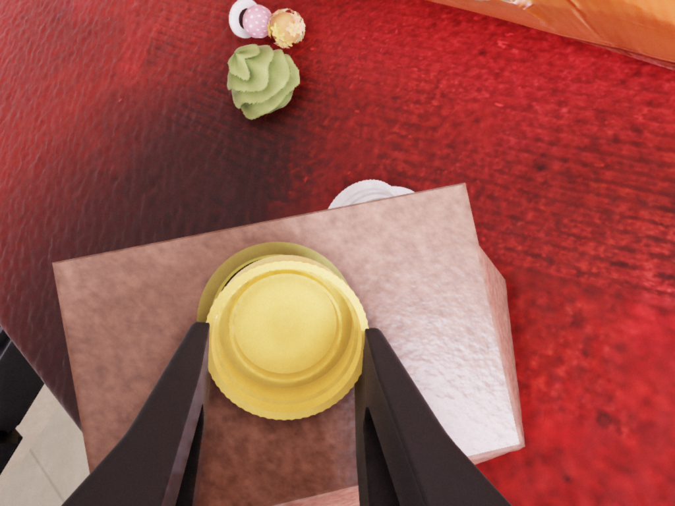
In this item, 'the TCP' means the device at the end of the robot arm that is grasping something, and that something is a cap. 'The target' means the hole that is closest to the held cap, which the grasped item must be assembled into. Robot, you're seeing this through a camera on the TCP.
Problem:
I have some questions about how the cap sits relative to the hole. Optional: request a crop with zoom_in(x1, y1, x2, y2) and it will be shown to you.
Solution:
zoom_in(180, 180, 460, 460)
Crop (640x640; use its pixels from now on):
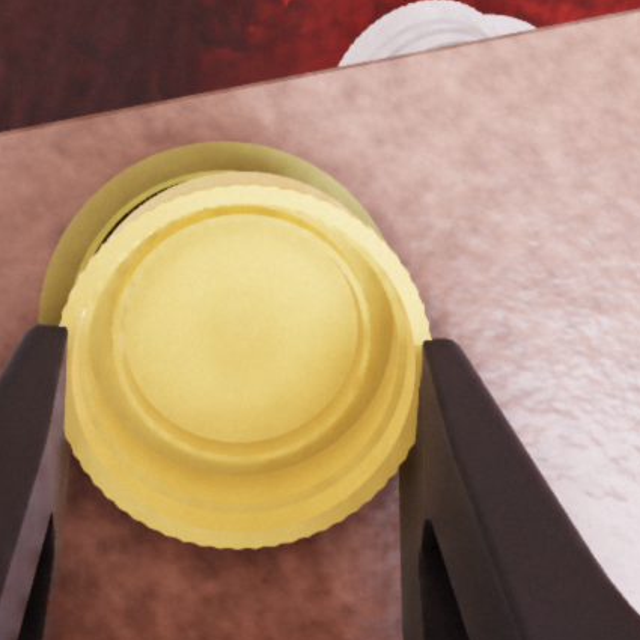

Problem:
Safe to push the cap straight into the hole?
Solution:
No. Swing the cap's back end 14° up in the image, pivoting on its leading end. Shift the cap 2.0 mm left. Then slide it straight in.

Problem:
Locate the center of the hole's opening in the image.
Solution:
[223, 322]

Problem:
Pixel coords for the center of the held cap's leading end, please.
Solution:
[241, 327]

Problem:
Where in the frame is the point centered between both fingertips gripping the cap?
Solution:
[242, 375]

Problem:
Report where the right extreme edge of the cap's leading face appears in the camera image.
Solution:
[400, 325]

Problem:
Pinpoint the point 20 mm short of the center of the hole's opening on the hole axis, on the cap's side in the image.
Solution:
[219, 330]

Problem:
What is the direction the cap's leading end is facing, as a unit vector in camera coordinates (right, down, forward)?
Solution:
[-0.11, -0.17, 0.98]

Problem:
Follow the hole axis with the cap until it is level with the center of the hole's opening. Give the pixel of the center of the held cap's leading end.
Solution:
[241, 321]
